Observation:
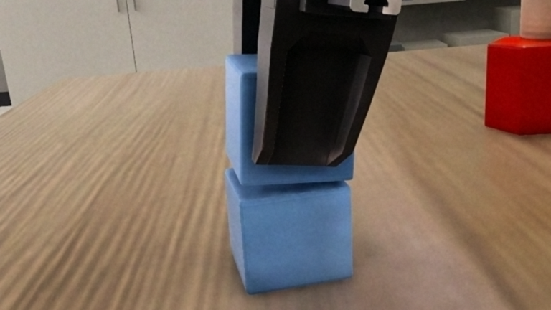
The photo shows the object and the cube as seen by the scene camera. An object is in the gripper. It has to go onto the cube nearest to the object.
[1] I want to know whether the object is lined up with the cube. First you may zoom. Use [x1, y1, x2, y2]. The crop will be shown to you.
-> [170, 70, 400, 300]
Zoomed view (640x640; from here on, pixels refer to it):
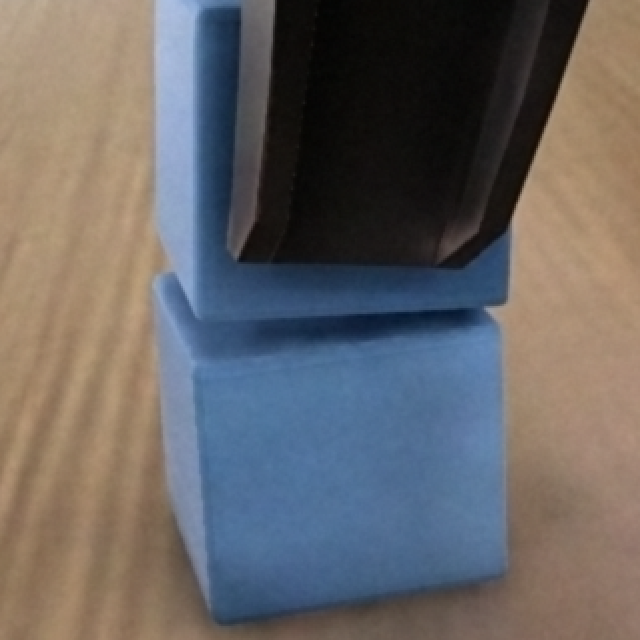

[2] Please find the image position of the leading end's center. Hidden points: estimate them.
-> (320, 265)

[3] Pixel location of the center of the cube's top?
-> (315, 293)

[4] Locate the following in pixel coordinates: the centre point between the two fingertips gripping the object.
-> (318, 214)

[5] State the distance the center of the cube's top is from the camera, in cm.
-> 17.0 cm

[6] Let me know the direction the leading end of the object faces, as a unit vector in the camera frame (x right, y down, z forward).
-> [-0.02, 0.96, 0.28]

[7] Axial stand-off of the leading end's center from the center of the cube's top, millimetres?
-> 3.5 mm

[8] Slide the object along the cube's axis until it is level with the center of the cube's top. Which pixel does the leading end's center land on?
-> (323, 299)

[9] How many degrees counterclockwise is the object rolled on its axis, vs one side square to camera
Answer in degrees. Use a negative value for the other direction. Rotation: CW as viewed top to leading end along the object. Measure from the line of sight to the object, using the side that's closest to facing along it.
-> 13

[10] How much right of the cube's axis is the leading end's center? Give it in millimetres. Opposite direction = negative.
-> 0.7

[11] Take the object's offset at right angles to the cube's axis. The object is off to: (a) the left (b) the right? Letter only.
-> b

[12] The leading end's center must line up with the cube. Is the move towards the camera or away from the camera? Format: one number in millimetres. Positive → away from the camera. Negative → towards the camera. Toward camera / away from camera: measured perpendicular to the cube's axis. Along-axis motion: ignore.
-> 2.0

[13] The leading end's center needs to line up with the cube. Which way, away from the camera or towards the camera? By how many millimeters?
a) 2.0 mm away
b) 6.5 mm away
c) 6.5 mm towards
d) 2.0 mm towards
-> a

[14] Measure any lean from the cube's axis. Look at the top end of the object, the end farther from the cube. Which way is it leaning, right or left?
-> Right
